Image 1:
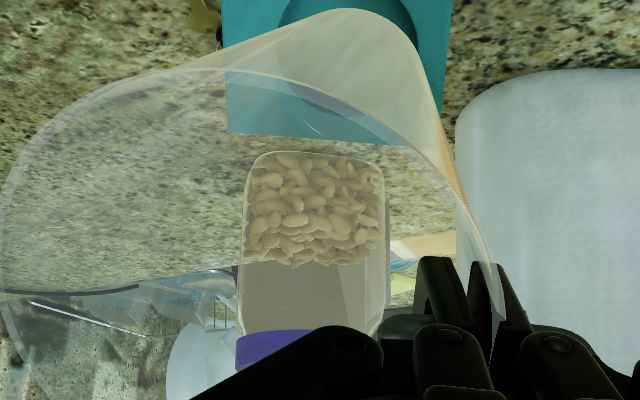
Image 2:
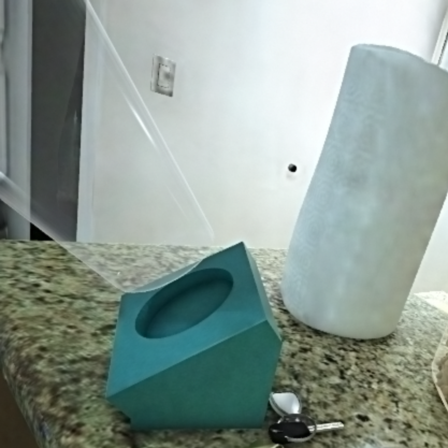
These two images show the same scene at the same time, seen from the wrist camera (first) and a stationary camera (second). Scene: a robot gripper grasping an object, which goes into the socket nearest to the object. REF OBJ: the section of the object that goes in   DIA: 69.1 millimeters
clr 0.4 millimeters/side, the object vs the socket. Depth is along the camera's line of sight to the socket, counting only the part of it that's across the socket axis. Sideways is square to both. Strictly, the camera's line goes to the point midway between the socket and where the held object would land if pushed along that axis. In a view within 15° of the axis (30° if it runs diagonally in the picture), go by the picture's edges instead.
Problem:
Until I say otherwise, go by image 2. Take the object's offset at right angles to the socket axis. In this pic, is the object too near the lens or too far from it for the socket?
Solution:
Too far
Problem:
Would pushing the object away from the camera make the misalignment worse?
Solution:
Yes
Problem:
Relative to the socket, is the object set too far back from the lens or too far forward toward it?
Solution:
Too far back from the lens, 4.1 mm.
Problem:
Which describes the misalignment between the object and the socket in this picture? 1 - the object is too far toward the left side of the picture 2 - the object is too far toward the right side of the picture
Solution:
2
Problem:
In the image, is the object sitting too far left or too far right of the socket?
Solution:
Right
